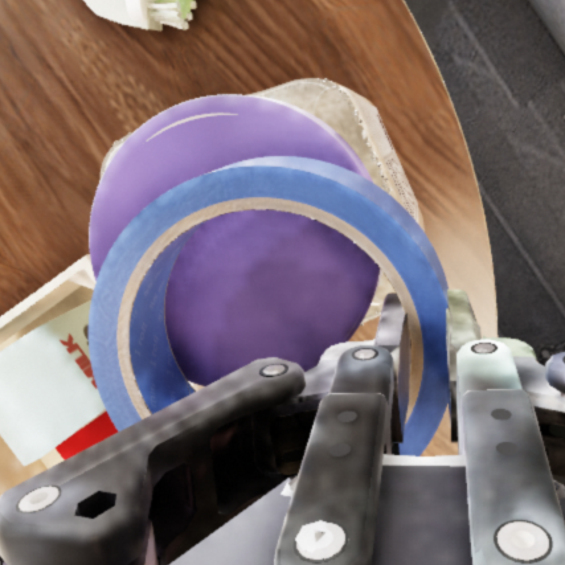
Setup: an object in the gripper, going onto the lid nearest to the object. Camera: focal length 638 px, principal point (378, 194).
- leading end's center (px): (287, 319)
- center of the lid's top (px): (231, 247)
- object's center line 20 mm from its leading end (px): (270, 346)
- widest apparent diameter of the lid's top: 302 px
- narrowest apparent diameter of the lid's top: 287 px
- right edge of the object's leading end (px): (452, 324)
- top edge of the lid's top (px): (228, 94)
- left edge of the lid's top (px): (85, 245)
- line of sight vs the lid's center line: 19.7 degrees
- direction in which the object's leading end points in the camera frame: [0.09, -0.16, 0.98]
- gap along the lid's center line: 7 mm
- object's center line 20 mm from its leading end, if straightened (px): (271, 341)
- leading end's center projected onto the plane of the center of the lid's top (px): (292, 313)

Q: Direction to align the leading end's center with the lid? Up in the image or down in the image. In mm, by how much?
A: up, 21 mm

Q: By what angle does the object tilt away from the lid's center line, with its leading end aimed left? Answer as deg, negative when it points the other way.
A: -1.1

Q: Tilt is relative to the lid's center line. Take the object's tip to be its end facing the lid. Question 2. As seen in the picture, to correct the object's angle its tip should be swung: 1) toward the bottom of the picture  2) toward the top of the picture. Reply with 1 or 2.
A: 1
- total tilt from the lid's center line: 3.8 degrees
